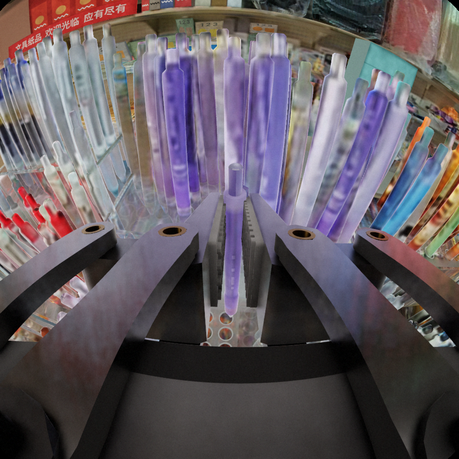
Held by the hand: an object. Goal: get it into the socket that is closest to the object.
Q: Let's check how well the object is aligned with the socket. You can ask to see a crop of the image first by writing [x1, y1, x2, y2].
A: [170, 260, 270, 360]
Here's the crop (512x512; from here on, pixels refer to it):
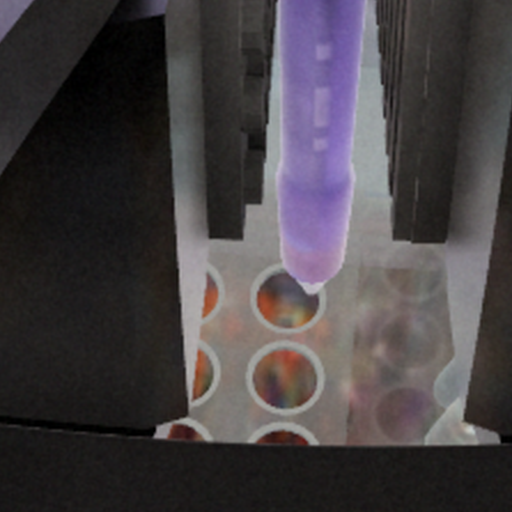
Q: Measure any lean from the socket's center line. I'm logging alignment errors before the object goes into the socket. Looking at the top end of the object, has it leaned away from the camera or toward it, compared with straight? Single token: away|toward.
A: away
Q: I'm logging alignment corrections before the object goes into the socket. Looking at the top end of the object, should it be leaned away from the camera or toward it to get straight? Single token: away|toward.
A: toward
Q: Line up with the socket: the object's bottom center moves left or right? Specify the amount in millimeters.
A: left, 3.7 mm
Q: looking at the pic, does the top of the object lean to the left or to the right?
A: left
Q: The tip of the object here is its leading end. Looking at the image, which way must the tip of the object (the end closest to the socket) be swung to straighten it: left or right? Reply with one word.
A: left
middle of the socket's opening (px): (288, 297)
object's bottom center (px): (311, 291)
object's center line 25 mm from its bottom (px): (313, 232)
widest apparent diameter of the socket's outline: 64 px
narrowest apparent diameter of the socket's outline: 60 px
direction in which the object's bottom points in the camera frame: [-0.01, 0.71, 0.70]
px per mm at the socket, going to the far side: 5.2
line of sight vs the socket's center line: 15.3 deg
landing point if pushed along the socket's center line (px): (309, 298)
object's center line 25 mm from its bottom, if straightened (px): (322, 250)
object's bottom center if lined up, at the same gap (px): (289, 291)
